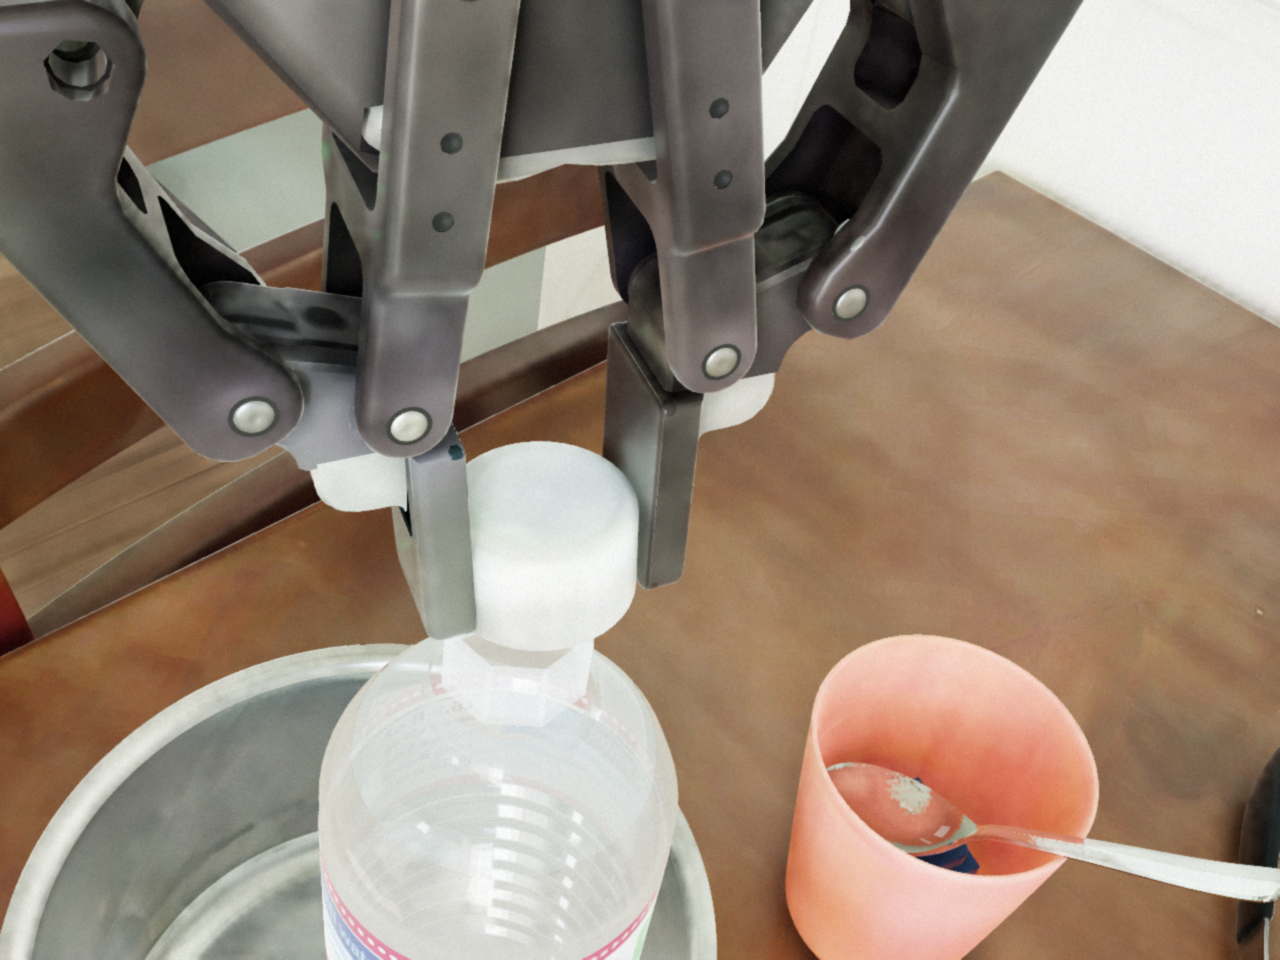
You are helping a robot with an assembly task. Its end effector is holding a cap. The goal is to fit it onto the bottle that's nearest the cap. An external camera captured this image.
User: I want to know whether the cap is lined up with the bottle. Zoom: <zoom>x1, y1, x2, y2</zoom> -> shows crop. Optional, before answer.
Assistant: <zoom>330, 440, 650, 760</zoom>
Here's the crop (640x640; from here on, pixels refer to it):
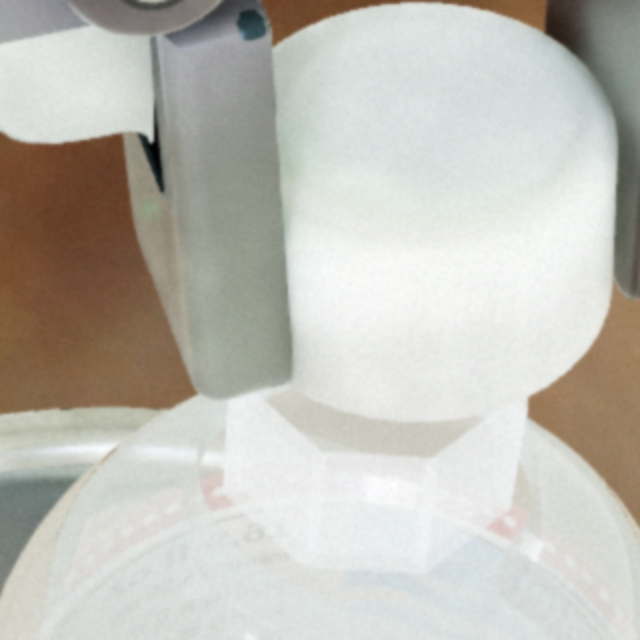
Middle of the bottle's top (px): (381, 352)
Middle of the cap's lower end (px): (420, 279)
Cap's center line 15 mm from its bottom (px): (420, 137)
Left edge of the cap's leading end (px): (227, 269)
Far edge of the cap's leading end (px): (435, 150)
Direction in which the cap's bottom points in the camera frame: [-0.05, 0.76, 0.65]
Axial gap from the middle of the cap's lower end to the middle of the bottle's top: 4.6 mm
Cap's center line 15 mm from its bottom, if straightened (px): (436, 144)
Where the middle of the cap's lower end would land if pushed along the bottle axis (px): (415, 318)

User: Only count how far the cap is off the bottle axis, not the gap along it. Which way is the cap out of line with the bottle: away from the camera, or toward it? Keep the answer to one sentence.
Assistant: It is out of line away from the camera.

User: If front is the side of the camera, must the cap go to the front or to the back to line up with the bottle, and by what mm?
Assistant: To the front, 3.9 mm.

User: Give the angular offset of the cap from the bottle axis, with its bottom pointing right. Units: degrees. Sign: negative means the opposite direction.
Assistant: 5

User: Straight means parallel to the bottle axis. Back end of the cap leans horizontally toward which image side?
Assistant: Left

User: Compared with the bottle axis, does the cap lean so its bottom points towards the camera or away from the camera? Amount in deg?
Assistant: Towards, 3°

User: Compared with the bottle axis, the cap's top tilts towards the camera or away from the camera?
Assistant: Away
